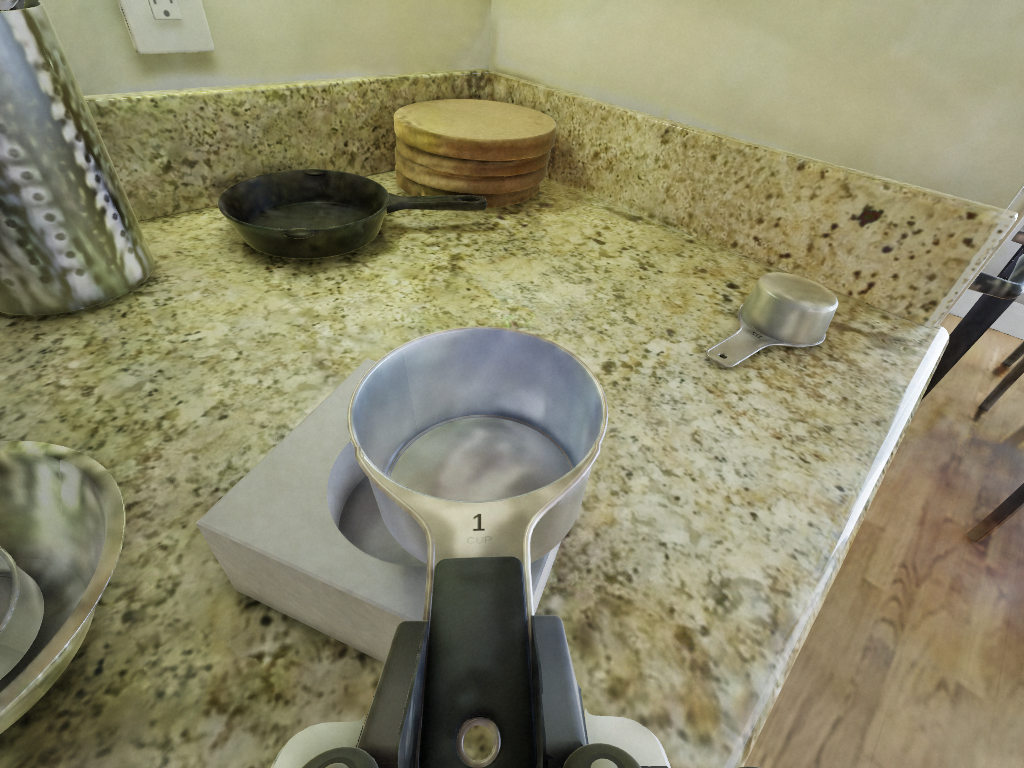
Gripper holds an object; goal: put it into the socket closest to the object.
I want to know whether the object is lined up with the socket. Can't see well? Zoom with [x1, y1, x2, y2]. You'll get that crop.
[310, 280, 790, 760]
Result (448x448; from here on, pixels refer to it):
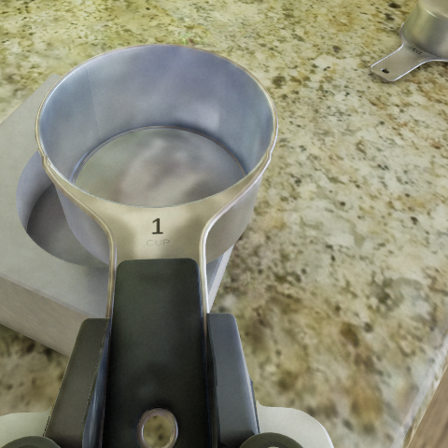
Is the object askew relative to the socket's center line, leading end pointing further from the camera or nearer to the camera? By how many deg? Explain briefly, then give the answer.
Leading end at [160, 189]
50 mm back along its center line: [157, 102]
If it were straight, that would be at [165, 103]
The difference has a component of 1.1 px further from the camera
At about 1.87 px/mm, that's 1.1 / 1.87 = 0.6 mm
Its tail end leans asin(0.6 / 50) = 1° that way, so its leading end points nearer to the camera
Final answer: 1° nearer
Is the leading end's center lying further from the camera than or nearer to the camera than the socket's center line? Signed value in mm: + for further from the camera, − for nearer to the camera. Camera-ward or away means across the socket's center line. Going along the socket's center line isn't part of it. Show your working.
Leading end at [160, 189], socket at [110, 183]
Gap along the axis ≈ 13.6 mm
Pushed straight in, it lands at [159, 208]
Its miss has a component of 26.7 px nearer to the camera
Scale that way ≈ 1.79 px/mm
Offset = 26.7 / 1.79 = 14.9 mm
Final answer: -14.9
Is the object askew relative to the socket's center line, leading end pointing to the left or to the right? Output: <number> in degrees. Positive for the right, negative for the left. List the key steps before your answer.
Leading end at [160, 189]
50 mm back along its center line: [157, 102]
If it were straight, that would be at [165, 103]
The difference has a component of 7.7 px to the left
At about 2.79 px/mm, that's 7.7 / 2.79 = 2.8 mm
Its tail end leans asin(2.8 / 50) = 3° that way, so its leading end points to the right
Final answer: 3
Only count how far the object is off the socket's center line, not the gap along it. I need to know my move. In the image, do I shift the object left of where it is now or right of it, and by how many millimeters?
Left of it, 22.0 mm
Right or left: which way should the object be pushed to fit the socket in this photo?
It should be pushed to the left.
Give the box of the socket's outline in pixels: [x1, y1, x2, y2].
[16, 120, 199, 267]
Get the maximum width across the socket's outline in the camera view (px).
185
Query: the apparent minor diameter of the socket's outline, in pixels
146
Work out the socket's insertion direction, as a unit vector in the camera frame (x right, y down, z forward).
[-0.08, 0.75, 0.66]
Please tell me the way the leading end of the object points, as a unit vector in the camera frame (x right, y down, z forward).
[-0.02, 0.76, 0.65]
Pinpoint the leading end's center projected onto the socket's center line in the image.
[109, 163]
